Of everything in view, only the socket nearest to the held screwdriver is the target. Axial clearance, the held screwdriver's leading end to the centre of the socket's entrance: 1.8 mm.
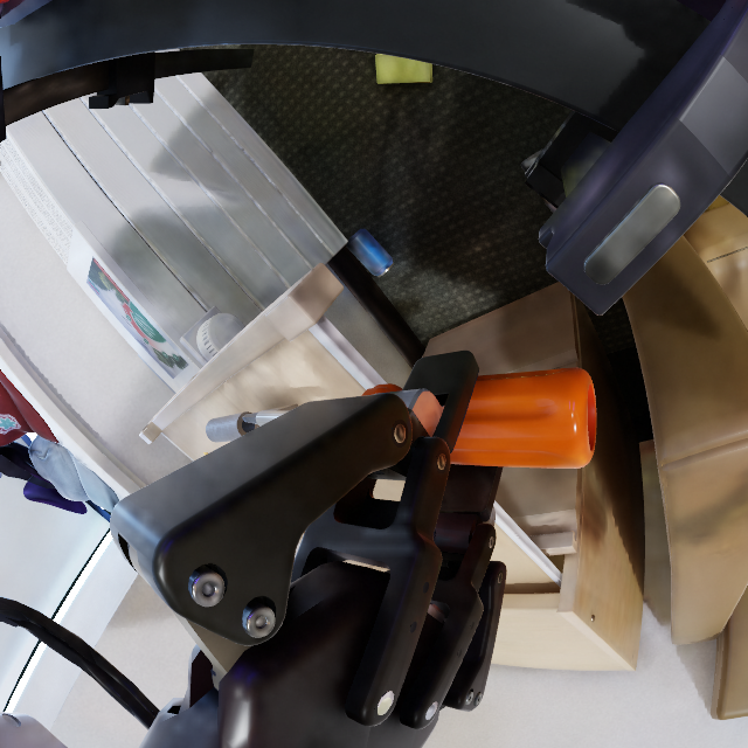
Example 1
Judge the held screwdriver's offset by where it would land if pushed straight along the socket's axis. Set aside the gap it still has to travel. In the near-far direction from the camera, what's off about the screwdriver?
It's too near the camera.
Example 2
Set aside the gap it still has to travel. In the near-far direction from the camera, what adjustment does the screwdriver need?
Move it farther from the camera.
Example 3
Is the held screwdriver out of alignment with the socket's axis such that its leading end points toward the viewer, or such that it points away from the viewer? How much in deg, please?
away, 3.1 deg
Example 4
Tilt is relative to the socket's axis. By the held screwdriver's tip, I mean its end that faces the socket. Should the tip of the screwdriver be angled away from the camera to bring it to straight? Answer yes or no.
no
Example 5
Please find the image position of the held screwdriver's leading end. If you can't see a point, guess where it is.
(243, 418)
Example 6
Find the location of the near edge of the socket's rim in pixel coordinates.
(241, 426)
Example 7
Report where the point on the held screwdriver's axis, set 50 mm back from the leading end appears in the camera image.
(292, 419)
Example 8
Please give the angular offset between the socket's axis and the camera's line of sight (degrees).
33.1 deg
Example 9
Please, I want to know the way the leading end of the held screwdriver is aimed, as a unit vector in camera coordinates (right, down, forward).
[-0.76, 0.07, 0.64]
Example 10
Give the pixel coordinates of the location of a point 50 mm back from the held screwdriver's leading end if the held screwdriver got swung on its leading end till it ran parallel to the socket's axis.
(294, 408)
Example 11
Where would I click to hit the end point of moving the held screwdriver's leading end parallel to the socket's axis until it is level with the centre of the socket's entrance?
(242, 418)
